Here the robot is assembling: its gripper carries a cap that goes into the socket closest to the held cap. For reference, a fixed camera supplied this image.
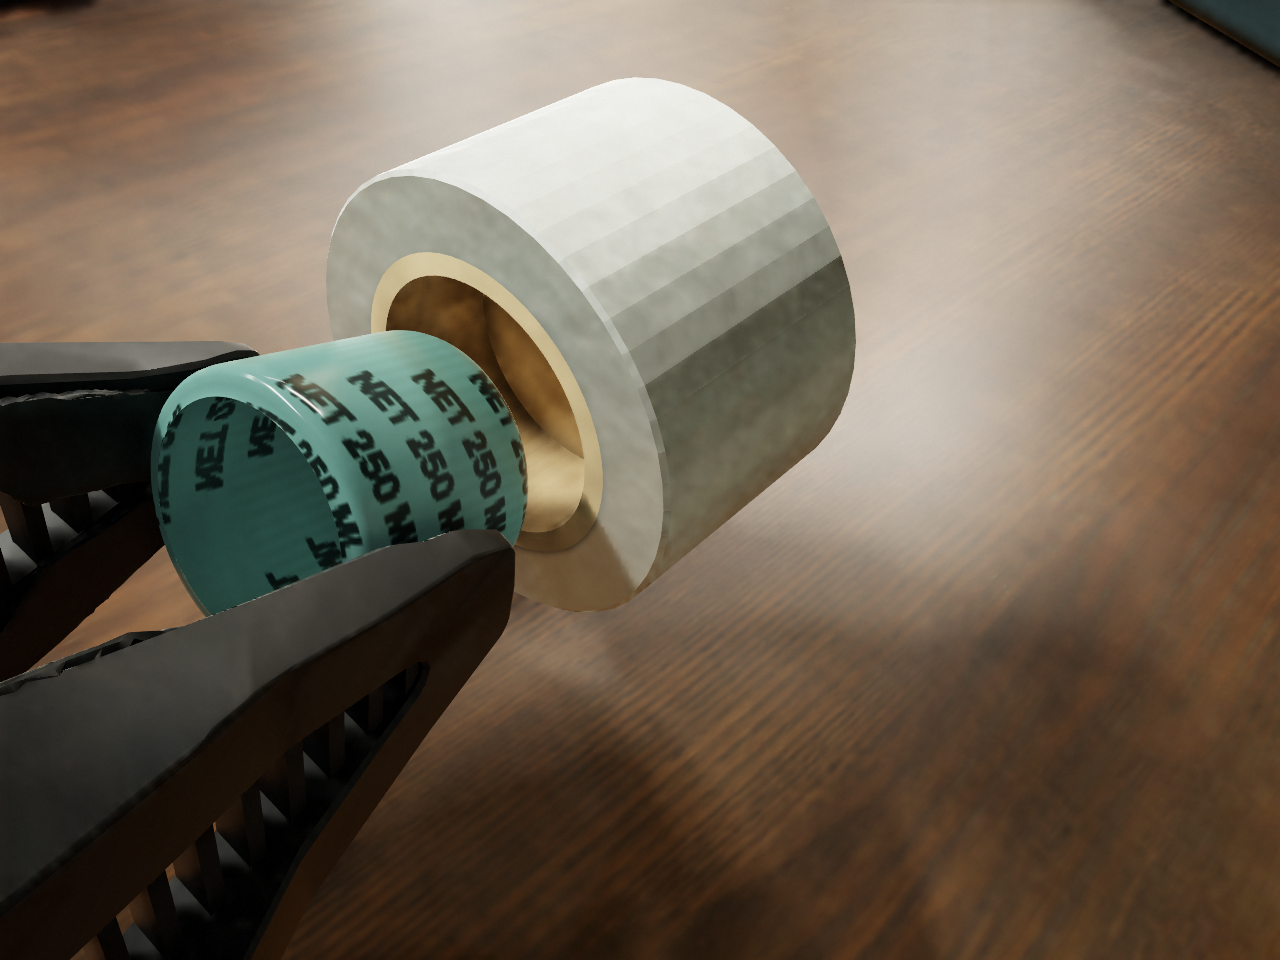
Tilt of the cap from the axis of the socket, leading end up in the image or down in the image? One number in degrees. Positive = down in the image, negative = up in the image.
8
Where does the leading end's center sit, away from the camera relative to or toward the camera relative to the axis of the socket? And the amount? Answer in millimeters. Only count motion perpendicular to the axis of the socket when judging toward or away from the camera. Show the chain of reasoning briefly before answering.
Leading end at (434, 455), socket at (479, 409)
Gap along the axis ≈ 6.5 mm
Pushed straight in, it lands at (473, 431)
Its miss has a component of 16.8 px away from the camera
Scale that way ≈ 4.24 px/mm
Offset = 16.8 / 4.24 = 4.0 mm
Answer: Away, 4.0 mm
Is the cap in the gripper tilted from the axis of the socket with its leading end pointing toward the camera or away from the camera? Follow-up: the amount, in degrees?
Away, 16 degrees
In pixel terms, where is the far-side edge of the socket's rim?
(421, 445)
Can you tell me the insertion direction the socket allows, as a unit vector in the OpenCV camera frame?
[0.65, -0.48, 0.59]
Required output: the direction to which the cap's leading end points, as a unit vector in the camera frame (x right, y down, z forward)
[0.54, -0.28, 0.80]
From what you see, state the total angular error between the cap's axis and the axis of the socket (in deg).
17 degrees
